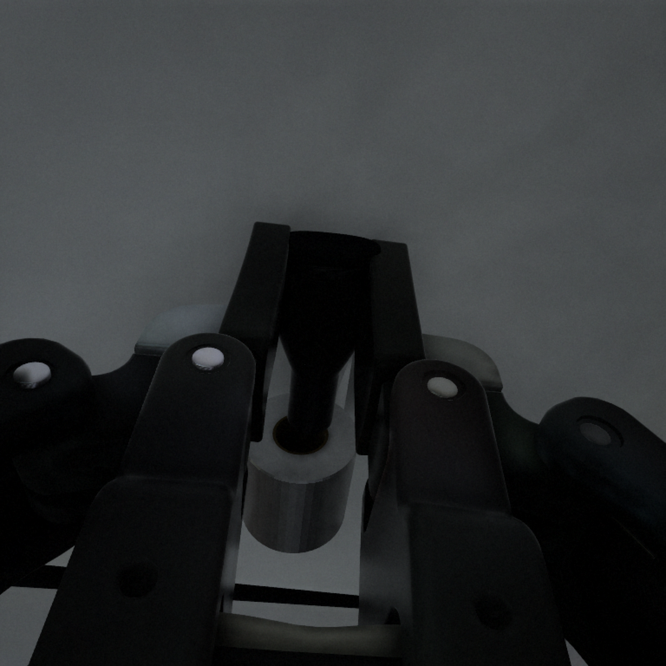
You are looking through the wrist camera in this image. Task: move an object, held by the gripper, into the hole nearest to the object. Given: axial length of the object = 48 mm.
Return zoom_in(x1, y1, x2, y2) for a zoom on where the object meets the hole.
zoom_in(180, 270, 420, 510)
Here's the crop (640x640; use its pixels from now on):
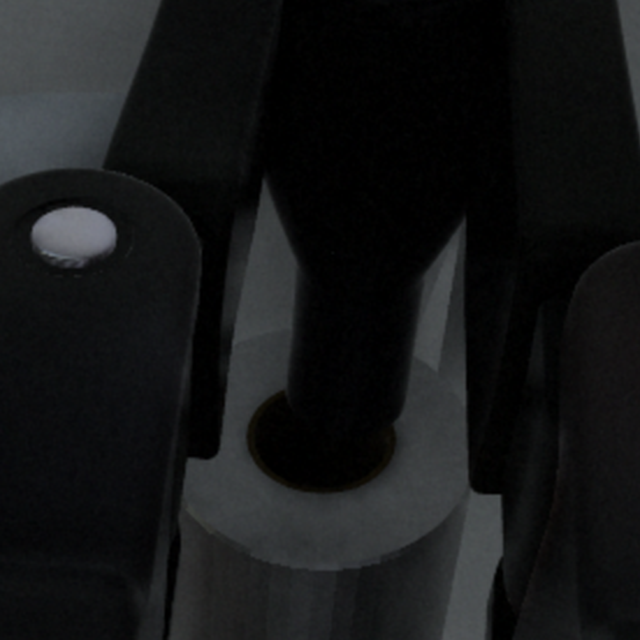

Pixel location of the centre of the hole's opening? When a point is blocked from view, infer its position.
[321, 435]

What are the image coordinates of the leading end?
[346, 394]

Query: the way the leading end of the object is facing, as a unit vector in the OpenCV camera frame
[-0.11, 0.78, 0.62]

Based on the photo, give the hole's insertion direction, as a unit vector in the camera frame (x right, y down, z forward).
[-0.10, 0.78, 0.61]

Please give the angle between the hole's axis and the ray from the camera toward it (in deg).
42

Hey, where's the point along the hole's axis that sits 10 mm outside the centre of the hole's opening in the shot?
[328, 363]

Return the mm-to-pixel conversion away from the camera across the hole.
7.9

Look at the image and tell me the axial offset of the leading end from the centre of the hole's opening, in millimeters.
11.3

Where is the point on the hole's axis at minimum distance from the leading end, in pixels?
[329, 352]

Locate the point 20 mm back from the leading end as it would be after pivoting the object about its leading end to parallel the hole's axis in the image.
[365, 224]

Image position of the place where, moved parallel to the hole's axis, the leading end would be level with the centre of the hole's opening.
[337, 477]

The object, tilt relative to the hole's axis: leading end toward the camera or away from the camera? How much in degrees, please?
1° away

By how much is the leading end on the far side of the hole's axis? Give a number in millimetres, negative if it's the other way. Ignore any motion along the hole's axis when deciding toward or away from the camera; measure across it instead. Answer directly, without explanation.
-5.0

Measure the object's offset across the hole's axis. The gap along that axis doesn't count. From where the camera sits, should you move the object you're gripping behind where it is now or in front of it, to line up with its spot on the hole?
Behind

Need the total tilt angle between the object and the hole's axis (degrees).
1
